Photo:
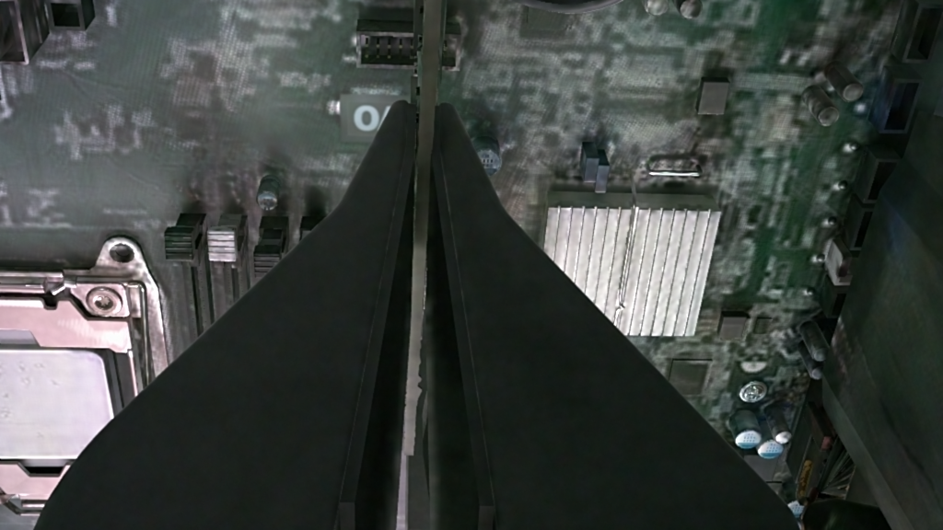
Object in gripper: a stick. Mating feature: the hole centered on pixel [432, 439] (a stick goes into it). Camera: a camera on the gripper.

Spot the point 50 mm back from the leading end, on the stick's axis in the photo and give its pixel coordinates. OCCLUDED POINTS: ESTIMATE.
(418, 195)
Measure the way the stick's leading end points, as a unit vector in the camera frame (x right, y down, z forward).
[-0.07, 0.60, 0.79]
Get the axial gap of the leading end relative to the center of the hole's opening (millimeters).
16 mm
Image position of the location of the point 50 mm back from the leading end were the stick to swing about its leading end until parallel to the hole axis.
(418, 126)
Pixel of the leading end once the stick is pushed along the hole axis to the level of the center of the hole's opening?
(407, 444)
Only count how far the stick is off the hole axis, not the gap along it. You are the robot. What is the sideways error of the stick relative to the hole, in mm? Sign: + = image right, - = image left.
-5 mm
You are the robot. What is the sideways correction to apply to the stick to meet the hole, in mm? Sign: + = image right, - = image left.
+5 mm
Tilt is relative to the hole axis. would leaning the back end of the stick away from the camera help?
yes
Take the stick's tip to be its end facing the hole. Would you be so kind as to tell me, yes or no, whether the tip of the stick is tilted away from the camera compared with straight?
Yes
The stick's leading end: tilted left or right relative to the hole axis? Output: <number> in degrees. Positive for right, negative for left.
-1
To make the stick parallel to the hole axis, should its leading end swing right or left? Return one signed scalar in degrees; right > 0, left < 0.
1
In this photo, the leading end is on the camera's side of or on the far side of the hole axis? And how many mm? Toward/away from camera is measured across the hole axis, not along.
camera's side, 2 mm
